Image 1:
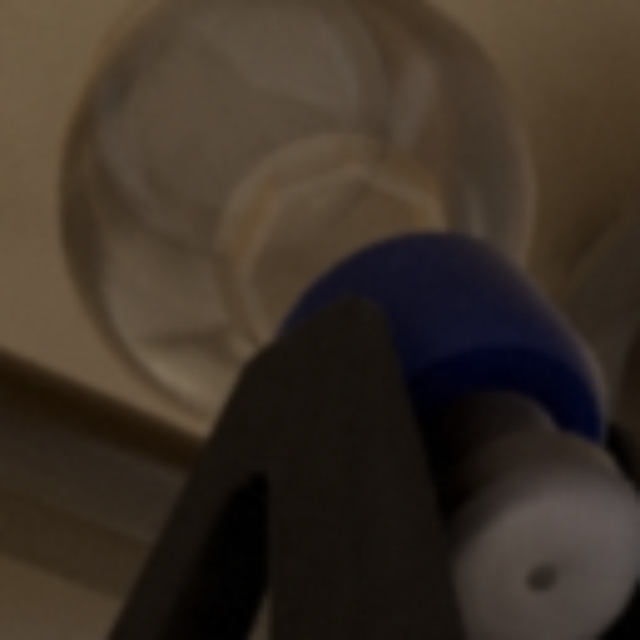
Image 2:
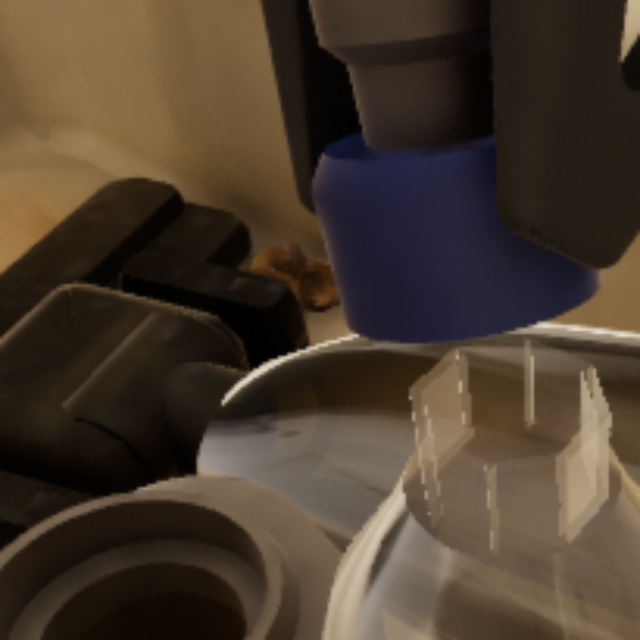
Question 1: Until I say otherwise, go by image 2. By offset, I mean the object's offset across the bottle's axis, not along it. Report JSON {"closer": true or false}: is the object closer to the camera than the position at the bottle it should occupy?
{"closer": false}
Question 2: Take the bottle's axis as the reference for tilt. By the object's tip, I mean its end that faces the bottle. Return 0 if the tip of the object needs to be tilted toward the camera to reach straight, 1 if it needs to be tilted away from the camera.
1
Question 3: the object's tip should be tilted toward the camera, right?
no
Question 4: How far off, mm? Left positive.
3 mm
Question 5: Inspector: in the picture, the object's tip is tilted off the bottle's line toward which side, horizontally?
Right
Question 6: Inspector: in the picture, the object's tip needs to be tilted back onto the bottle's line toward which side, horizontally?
Left
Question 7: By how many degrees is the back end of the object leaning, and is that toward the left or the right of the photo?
7°, toward the left.
